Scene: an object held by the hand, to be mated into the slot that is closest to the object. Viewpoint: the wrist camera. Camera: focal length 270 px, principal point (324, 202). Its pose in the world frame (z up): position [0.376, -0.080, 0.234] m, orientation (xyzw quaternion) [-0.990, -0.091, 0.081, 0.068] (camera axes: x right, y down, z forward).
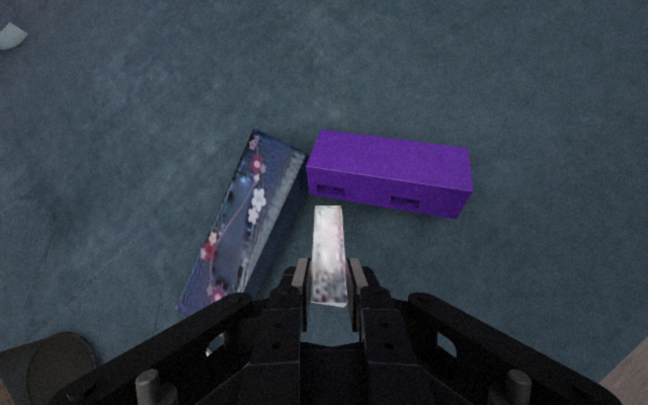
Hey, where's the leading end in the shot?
(328, 209)
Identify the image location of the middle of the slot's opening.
(330, 190)
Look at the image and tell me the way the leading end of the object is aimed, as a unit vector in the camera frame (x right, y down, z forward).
[0.01, -0.63, 0.78]
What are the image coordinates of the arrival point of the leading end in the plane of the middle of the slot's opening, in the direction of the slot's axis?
(333, 190)
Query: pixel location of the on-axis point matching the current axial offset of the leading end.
(325, 208)
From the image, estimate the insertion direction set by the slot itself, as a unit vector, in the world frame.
[0.00, 0.86, -0.51]
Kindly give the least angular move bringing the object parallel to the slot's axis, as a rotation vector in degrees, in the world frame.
[12, -7, -11]
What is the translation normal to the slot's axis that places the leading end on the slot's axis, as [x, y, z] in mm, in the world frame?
[-2.4, 0.0, 0.0]
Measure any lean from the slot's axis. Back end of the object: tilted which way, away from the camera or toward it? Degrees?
Toward the camera, 15°
